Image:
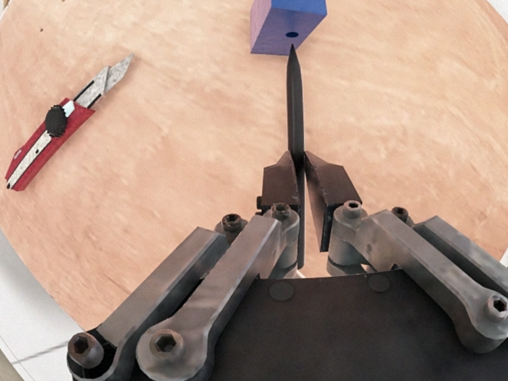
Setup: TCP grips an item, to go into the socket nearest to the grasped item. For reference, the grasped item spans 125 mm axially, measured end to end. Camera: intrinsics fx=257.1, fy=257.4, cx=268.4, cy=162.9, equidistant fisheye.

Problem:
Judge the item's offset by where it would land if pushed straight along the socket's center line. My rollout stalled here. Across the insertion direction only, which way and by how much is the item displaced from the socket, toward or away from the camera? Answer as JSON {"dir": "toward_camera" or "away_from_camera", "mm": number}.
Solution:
{"dir": "away_from_camera", "mm": 3.1}
